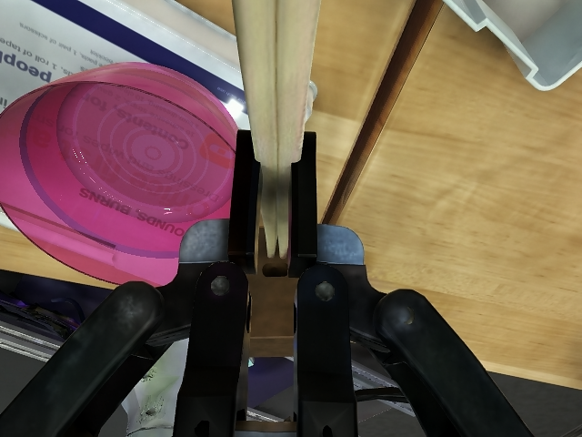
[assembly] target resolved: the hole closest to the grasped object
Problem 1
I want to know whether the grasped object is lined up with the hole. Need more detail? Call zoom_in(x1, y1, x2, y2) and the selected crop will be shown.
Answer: zoom_in(220, 180, 320, 280)
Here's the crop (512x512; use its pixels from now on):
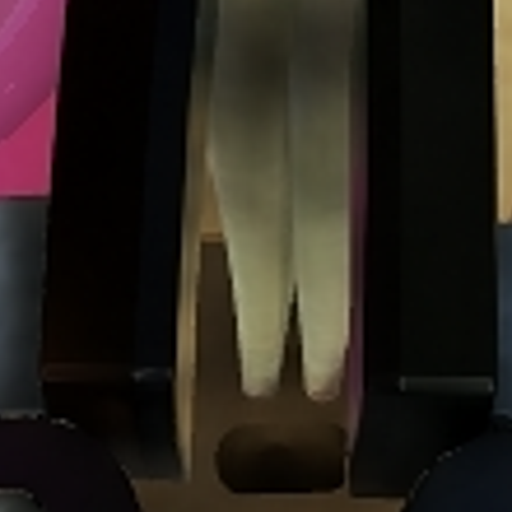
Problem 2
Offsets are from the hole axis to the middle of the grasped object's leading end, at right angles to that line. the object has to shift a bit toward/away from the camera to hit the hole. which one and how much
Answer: toward, 7.6 mm
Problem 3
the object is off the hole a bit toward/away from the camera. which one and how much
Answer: away, 7.6 mm
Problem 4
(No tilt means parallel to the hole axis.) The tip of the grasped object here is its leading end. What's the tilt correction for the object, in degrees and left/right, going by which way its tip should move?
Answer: 2° right
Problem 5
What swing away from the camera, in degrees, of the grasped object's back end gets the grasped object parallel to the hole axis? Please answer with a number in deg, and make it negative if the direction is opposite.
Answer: 18
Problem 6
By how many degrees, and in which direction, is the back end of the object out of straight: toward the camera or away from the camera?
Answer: 18°, toward the camera
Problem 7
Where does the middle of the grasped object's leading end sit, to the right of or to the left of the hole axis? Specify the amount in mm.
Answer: 1.9 mm right
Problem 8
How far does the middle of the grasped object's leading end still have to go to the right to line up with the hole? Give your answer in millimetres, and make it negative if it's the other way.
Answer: -1.9
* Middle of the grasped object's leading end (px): (291, 387)
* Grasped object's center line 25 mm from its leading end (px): (292, 337)
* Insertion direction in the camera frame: [0.04, 0.55, 0.84]
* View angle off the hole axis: 27°
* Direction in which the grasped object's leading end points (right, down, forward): [-0.03, 0.28, 0.96]
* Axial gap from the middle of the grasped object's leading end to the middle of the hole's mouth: 1.6 mm
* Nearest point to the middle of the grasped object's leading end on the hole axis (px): (283, 451)
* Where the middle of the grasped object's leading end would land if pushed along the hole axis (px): (292, 394)
